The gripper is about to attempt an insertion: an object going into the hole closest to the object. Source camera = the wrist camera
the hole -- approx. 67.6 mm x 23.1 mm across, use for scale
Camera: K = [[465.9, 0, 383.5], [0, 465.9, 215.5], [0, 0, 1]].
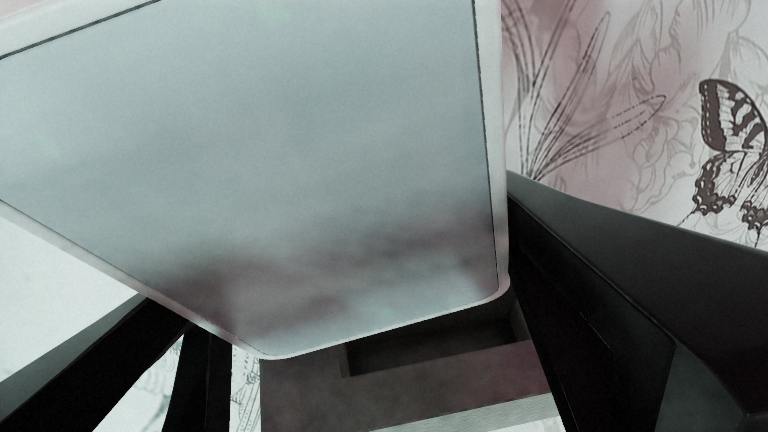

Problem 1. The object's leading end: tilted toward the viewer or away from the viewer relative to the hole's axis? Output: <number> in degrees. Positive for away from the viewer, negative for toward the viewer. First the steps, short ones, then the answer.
Leading end at (378, 294)
50 mm back along its center line: (311, 195)
If it were straight, that would be at (358, 172)
The difference has a component of 17.9 px toward the viewer
At about 4.12 px/mm, that's 17.9 / 4.12 = 4.3 mm
Its back end leans asin(4.3 / 50) = 5° that way, so its leading end points away from the viewer
Answer: 5
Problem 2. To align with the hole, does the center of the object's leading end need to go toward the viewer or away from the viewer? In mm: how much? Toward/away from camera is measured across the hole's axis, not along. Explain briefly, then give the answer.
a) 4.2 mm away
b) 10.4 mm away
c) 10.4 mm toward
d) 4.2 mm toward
Leading end at (378, 294), hole at (437, 323)
Gap along the axis ≈ 30.8 mm
Pushed straight in, it lands at (385, 337)
Its miss has a component of 12.2 px toward the viewer
Scale that way ≈ 2.89 px/mm
Offset = 12.2 / 2.89 = 4.2 mm
Answer: a
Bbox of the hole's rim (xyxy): [332, 273, 549, 378]
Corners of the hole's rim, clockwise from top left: (332, 311), (523, 273), (549, 335), (341, 378)
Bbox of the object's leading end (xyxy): [273, 229, 499, 361]
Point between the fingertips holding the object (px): (349, 237)
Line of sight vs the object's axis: 26°
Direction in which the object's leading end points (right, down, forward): [0.24, 0.50, 0.83]
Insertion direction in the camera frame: [0.07, 0.59, 0.80]
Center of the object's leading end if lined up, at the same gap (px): (440, 278)
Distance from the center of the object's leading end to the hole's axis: 17.8 mm
